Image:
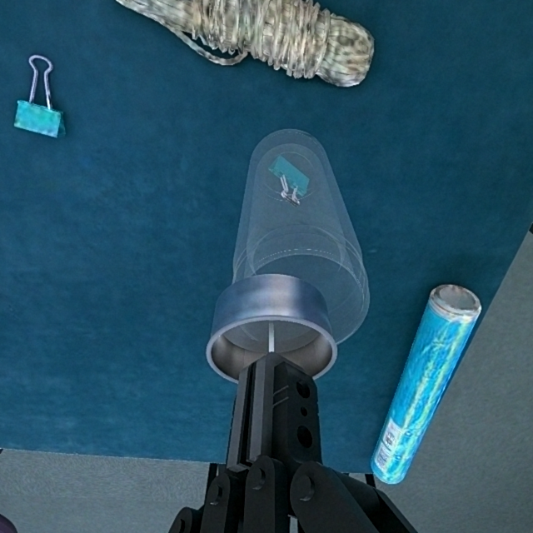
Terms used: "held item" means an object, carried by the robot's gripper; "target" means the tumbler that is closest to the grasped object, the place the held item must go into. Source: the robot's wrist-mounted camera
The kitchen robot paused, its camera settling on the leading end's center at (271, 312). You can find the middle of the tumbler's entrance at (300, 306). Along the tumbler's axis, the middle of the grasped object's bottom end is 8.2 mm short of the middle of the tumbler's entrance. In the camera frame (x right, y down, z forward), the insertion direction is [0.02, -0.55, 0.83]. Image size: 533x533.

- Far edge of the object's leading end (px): (273, 344)
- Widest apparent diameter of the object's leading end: 112 px
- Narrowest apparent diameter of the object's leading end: 70 px
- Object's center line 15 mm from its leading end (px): (271, 342)
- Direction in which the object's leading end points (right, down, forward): [0.00, -0.70, 0.71]
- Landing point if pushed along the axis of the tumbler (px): (271, 300)

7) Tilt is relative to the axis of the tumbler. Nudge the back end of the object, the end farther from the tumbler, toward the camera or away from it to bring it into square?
Toward the camera

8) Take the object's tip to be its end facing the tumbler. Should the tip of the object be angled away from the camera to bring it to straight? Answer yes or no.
yes

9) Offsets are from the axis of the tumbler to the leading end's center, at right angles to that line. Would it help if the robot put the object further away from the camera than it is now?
Yes

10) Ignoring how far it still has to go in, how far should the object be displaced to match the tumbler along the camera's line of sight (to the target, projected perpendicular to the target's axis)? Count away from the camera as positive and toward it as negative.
+4.0 mm
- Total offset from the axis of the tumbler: 13.6 mm
